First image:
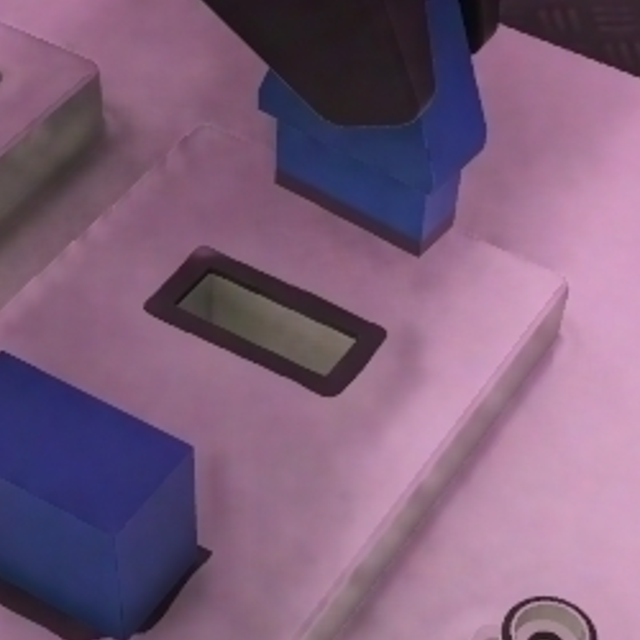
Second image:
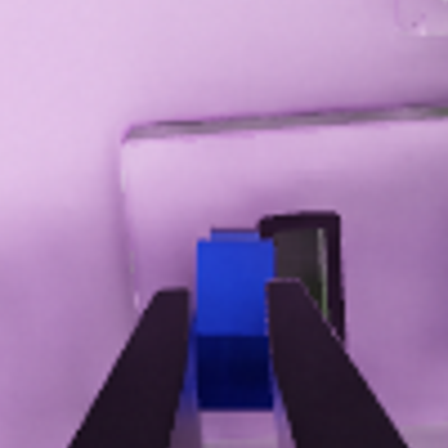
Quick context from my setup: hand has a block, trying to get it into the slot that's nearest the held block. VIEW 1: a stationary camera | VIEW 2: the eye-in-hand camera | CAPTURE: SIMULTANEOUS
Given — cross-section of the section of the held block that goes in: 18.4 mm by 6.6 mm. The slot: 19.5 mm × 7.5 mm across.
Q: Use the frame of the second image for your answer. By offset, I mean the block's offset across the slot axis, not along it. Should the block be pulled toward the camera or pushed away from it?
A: pushed
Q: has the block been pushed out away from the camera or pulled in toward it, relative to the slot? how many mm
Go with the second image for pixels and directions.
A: pulled in toward the camera, 5.7 mm
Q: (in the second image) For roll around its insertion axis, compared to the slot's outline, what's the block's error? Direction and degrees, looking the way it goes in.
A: Clockwise 5°
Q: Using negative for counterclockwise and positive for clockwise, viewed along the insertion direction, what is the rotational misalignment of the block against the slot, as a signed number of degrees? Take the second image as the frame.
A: +5°
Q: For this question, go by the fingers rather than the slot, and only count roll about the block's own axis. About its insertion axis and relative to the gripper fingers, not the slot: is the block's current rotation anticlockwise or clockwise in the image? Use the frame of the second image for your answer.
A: clockwise
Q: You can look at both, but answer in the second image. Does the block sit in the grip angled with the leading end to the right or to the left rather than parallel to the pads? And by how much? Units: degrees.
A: 1 deg left
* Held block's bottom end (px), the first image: (363, 203)
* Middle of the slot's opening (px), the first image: (266, 319)
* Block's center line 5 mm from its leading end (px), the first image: (366, 165)
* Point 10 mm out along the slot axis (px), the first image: (268, 249)
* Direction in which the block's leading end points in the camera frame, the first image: [-0.04, 0.60, 0.80]
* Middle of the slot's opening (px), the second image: (302, 291)
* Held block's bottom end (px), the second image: (233, 291)
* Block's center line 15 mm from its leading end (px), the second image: (234, 334)
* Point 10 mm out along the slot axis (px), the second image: (307, 317)
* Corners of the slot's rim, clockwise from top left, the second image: (273, 231), (324, 227), (330, 349), (281, 352)
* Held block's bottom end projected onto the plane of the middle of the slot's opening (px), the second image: (233, 263)
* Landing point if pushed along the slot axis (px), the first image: (355, 285)
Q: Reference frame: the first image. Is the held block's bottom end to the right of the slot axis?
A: Yes
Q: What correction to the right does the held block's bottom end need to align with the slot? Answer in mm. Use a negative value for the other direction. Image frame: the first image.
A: -9.5
